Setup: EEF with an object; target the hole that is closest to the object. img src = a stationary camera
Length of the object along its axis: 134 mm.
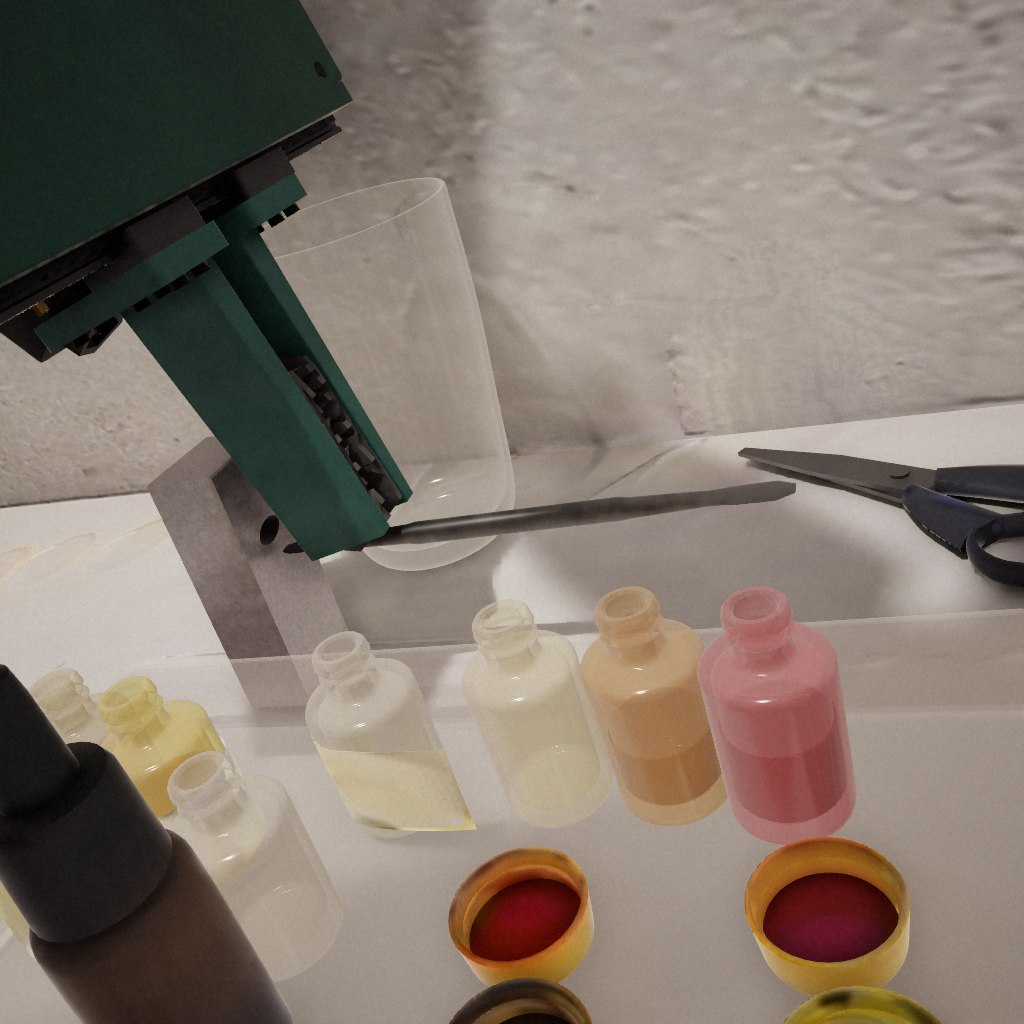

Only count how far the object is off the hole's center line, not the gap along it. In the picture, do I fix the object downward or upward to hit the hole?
Fix it upward in the picture.

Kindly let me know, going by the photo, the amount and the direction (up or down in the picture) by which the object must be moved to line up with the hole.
Up, 5 mm

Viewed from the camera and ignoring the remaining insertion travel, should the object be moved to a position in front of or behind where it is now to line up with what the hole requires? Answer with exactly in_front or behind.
in_front
